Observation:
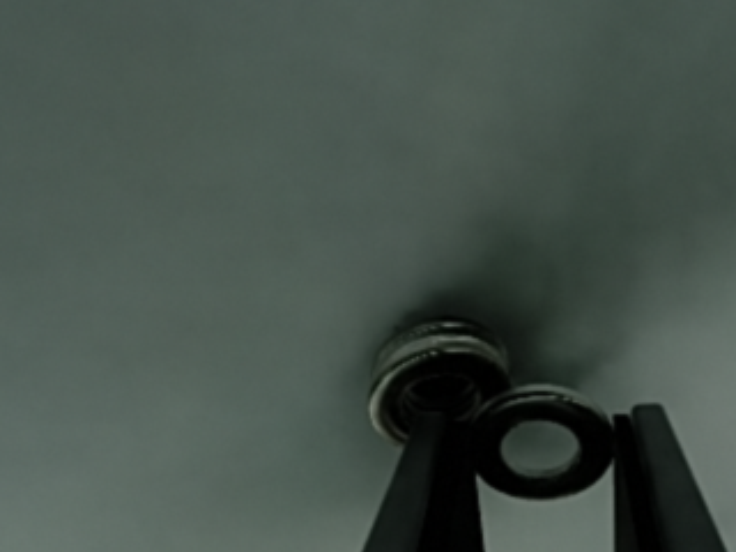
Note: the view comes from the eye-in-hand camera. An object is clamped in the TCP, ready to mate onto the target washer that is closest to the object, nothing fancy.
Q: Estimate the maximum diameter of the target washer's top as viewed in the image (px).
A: 146 px

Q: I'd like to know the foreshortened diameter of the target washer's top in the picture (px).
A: 103 px

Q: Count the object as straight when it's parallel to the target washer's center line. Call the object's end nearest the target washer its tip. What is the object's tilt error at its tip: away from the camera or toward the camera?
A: The tip is off by 8° away from the camera.

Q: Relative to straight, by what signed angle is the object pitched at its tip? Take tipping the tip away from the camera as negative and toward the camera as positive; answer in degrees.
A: -8°

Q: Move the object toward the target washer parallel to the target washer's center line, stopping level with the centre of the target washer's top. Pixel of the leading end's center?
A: [530, 413]

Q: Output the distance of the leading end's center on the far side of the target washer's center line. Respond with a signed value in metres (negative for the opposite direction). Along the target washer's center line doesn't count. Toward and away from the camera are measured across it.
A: +0.0059

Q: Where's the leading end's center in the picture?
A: [539, 441]

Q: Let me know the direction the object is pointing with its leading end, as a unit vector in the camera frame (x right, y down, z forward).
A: [0.06, -0.59, 0.81]

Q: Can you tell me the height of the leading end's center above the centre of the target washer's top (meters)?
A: 0.0054 m

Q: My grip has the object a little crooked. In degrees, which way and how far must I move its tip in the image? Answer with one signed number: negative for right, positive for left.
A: 12°

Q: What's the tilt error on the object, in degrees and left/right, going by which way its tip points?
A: 12° right

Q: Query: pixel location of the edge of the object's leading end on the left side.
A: [468, 449]

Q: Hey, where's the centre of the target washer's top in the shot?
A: [441, 405]

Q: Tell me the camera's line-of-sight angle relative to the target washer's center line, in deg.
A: 45°
